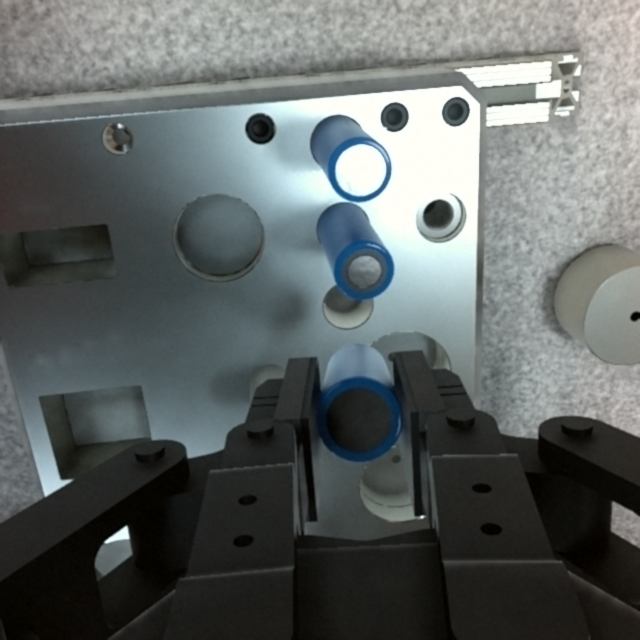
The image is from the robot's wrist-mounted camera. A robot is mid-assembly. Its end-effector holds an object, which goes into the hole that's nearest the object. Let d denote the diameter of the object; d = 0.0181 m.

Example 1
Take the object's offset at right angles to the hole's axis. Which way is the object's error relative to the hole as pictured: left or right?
Left
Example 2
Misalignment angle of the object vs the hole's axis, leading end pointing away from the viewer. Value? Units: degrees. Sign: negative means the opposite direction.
20.0
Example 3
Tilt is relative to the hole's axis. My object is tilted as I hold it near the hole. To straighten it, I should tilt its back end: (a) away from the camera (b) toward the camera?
a
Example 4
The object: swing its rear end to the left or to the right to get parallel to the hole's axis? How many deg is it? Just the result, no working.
right, 2.0°
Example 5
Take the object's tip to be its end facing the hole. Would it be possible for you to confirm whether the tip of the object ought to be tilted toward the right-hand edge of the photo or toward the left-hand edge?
It ought to be tilted toward the left-hand edge.
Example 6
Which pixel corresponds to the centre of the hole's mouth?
[348, 305]
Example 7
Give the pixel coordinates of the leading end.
[357, 373]
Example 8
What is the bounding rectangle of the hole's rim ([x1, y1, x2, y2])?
[323, 282, 372, 328]
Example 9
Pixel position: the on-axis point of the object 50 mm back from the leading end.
[358, 407]
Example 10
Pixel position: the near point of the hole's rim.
[340, 283]
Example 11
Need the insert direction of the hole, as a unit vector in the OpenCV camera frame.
[-0.11, -0.38, 0.92]
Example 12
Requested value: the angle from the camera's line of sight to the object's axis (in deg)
8.8°
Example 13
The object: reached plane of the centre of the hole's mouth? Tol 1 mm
no
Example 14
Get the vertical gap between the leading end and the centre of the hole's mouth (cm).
5.47 cm
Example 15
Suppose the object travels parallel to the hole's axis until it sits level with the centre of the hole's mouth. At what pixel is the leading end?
[334, 306]
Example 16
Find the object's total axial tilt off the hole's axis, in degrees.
20.1°
